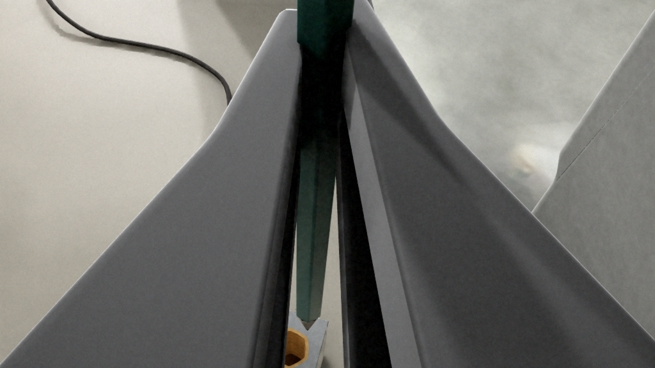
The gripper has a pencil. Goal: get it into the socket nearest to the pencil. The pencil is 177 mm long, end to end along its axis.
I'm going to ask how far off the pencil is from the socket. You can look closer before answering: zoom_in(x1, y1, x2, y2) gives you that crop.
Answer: zoom_in(220, 238, 350, 368)
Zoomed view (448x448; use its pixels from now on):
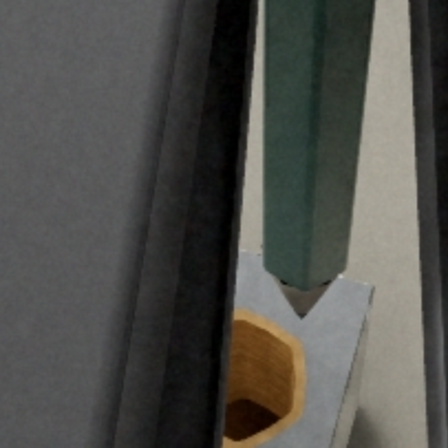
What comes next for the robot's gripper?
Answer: Shift the pencil 6.1 mm left and 4.7 mm up in the image. Then guide it straight in.
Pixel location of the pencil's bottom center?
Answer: [301, 317]
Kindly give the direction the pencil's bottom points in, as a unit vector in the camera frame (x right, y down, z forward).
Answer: [-0.04, 0.51, 0.86]
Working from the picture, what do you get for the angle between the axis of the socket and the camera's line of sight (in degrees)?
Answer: 15°
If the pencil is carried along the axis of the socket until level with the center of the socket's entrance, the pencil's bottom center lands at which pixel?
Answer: [296, 426]
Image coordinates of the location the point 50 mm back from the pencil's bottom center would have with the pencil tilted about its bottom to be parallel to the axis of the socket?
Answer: [311, 93]
